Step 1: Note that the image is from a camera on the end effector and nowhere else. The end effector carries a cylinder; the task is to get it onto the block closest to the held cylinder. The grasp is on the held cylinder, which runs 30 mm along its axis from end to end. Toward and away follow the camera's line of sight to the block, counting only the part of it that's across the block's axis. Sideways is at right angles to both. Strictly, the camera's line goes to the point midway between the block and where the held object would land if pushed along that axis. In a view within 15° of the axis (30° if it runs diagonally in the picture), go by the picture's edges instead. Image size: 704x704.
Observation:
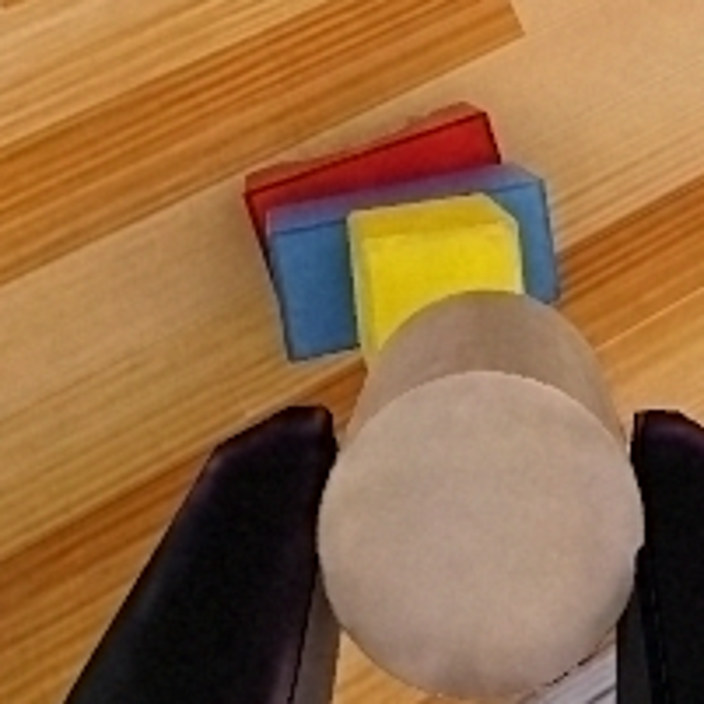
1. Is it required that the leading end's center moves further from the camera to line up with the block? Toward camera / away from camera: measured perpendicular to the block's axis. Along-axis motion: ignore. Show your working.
Leading end at (485, 411), block at (447, 306)
Gap along the axis ≈ 74.7 mm
Pushed straight on, it lands at (401, 258)
Its miss has a component of 65.2 px nearer to the camera
Scale that way ≈ 5.21 px/mm
Offset = 65.2 / 5.21 = 12.5 mm
So: Yes
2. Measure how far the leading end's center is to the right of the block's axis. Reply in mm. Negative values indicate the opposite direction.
-2.8
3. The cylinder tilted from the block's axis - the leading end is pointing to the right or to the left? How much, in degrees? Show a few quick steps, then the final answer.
Leading end at (485, 411)
20 mm back along its center line: (483, 487)
If it were straight, that would be at (528, 489)
The difference has a component of 38.2 px to the left
At about 10.85 px/mm, that's 38.2 / 10.85 = 3.5 mm
Its back end leans asin(3.5 / 20) = 10° that way, so its leading end points to the right
So: Right, 10°
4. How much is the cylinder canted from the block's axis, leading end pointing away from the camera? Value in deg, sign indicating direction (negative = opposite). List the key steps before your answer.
Leading end at (485, 411)
20 mm back along its center line: (483, 487)
If it were straight, that would be at (528, 489)
The difference has a component of 25.5 px nearer to the camera
At about 9.8 px/mm, that's 25.5 / 9.8 = 2.6 mm
Its back end leans asin(2.6 / 20) = 7° that way, so its leading end points further from the camera
So: +7
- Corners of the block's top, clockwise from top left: (359, 243), (518, 219), (532, 366), (373, 397)
